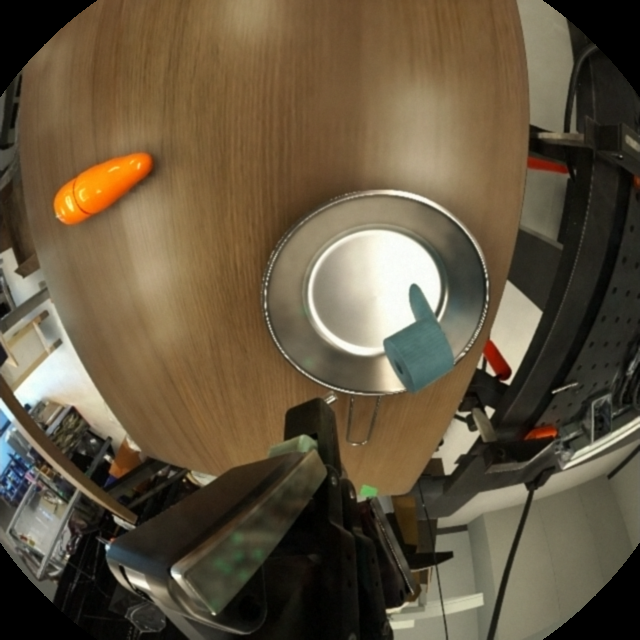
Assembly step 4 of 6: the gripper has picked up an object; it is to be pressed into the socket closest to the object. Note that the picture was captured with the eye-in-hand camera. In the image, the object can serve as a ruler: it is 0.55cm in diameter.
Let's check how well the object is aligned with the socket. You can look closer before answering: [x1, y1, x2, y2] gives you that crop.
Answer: [300, 320, 430, 450]
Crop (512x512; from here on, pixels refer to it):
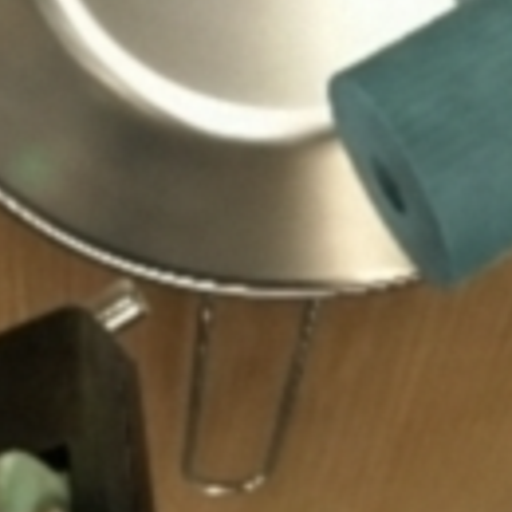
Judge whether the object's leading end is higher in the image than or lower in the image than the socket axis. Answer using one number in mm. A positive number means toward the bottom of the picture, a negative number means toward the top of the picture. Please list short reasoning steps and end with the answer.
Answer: Leading end at (136, 296), socket at (387, 184)
Gap along the axis ≈ 34.9 mm
Pushed straight in, it lands at (381, 163)
Its miss has a component of 21.0 px toward the top of the picture
Scale that way ≈ 7.75 px/mm
Offset = 21.0 / 7.75 = 2.7 mm
So: -2.7
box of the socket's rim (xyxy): [369, 155, 404, 214]
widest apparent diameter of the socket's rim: 67 px
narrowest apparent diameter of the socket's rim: 15 px
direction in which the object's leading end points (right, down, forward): [0.83, -0.56, -0.06]
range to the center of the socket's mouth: 13.9 cm
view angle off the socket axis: 77°
